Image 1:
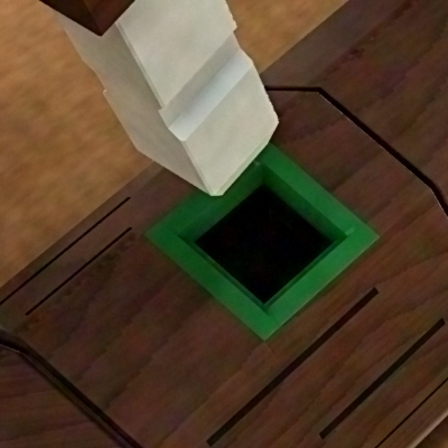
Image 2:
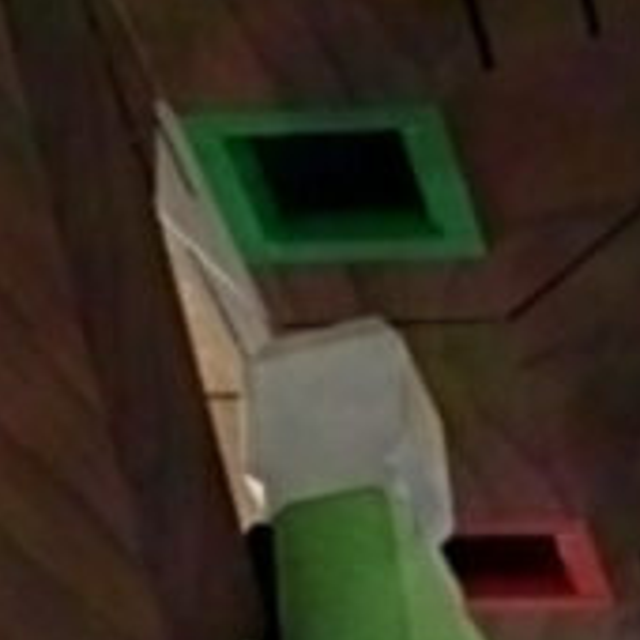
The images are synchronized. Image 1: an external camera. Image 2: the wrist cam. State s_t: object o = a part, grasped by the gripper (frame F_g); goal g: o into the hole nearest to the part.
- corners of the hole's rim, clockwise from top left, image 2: (228, 139), (403, 133), (438, 233), (271, 237)
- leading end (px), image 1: (217, 153)
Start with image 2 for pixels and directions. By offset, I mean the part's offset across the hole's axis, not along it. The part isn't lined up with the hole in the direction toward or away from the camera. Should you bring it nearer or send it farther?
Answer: Farther
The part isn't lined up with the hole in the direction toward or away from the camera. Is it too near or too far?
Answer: Too near
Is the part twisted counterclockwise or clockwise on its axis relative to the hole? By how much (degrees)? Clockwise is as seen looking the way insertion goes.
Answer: 5° counterclockwise
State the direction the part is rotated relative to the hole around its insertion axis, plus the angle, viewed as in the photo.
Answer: counterclockwise, 5°
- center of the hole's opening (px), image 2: (335, 187)
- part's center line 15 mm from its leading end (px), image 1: (172, 68)
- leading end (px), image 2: (338, 361)
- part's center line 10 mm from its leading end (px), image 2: (347, 465)
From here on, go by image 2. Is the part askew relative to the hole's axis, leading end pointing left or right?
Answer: left
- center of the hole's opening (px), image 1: (262, 236)
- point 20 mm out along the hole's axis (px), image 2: (304, 402)
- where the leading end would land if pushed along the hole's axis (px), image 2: (365, 164)
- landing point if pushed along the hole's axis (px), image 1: (227, 235)
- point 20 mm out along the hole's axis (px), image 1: (255, 146)
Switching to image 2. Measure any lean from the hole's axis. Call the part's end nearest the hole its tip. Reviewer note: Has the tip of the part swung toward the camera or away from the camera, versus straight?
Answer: The tip has swung 11° away from the camera.
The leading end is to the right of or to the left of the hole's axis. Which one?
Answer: right
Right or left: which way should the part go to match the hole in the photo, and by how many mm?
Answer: Left, 2 mm
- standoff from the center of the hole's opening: 18 mm
